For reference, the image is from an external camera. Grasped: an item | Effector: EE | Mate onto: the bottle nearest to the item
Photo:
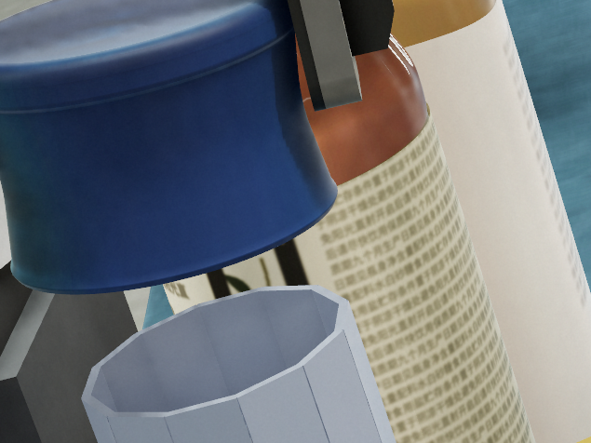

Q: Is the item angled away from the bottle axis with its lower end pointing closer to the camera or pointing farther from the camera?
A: Closer

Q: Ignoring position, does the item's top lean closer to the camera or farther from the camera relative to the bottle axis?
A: Farther

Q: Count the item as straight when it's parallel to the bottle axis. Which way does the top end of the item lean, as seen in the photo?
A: Right

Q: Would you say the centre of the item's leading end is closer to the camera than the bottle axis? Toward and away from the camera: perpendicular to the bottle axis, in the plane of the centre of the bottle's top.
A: No

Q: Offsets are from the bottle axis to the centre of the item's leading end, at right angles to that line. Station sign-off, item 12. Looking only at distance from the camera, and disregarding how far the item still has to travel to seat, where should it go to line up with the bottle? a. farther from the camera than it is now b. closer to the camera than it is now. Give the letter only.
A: b
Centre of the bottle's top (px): [216, 349]
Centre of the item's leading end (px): [176, 231]
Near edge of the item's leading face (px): [193, 277]
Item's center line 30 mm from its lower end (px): [123, 28]
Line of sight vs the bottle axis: 69°
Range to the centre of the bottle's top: 41.6 cm
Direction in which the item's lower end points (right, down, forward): [0.20, 0.94, 0.29]
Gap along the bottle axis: 17 mm
